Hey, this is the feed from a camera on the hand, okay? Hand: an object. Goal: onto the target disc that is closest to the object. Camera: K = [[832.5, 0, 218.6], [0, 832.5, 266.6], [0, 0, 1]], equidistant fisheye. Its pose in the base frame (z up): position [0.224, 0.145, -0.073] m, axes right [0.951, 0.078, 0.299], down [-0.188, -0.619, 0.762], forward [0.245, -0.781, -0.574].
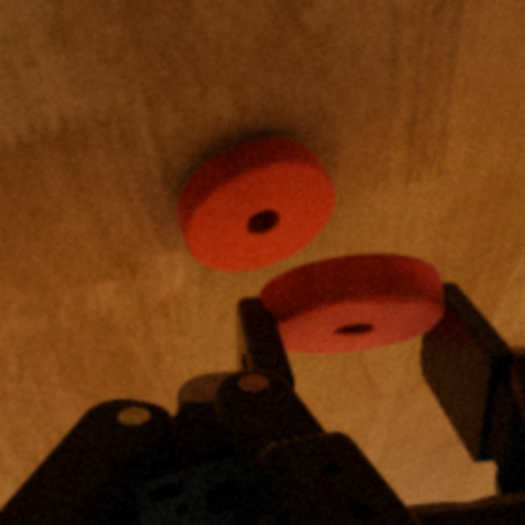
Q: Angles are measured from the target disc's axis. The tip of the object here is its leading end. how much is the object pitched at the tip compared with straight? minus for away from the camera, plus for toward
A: +12°
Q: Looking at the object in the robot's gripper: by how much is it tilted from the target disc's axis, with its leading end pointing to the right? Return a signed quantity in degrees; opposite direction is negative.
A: 18
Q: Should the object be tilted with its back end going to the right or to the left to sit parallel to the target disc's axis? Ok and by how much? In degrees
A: Right, 18°
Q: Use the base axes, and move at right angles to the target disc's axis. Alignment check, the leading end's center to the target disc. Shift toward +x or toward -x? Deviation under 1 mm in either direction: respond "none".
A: -x
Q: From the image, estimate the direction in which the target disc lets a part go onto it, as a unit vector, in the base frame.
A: [0.00, 0.00, -1.00]
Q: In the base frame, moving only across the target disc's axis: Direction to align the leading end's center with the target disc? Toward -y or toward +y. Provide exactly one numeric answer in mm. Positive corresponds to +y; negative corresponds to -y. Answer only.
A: -12.9
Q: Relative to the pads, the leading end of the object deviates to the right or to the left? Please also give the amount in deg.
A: 0°
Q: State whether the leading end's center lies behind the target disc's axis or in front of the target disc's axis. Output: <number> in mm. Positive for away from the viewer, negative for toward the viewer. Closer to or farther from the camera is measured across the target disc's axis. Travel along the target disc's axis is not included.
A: -9.1
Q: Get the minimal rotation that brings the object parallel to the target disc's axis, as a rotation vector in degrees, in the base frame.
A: [-18, 12, 0]
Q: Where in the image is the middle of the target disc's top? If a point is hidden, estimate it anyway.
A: [263, 222]
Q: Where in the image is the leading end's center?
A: [349, 285]
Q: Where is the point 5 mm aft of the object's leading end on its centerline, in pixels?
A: [351, 308]
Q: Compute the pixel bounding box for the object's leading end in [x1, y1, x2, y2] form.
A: [257, 250, 439, 313]
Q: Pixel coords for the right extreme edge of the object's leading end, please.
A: [439, 271]
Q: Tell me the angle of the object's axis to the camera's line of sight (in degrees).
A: 72°
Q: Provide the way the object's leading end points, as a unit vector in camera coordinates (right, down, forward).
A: [-0.07, -0.93, 0.35]
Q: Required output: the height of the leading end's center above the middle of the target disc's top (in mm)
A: 30.5 mm
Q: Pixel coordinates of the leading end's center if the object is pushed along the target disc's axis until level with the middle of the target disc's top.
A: [296, 180]
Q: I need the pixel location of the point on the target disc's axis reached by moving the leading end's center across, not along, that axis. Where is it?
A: [310, 327]
